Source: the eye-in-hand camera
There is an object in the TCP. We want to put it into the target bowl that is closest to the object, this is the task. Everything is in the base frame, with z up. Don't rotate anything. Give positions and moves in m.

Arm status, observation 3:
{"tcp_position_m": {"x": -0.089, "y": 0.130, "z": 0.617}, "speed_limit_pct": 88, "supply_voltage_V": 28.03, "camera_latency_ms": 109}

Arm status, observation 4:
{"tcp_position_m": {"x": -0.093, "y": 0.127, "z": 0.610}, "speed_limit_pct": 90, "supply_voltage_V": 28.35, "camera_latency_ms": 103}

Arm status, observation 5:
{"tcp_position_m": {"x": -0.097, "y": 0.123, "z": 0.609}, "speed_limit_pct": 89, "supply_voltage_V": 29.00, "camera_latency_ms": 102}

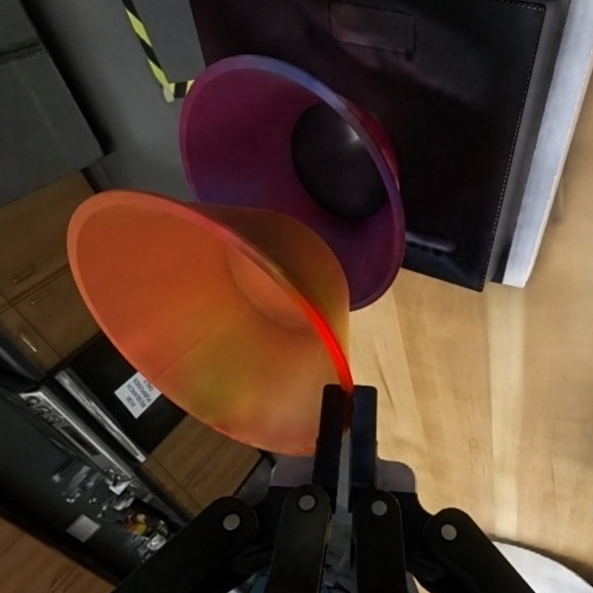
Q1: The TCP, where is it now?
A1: {"x": -0.097, "y": 0.123, "z": 0.609}
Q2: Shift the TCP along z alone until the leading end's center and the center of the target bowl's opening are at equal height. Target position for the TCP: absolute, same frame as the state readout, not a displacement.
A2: {"x": -0.097, "y": 0.123, "z": 0.586}
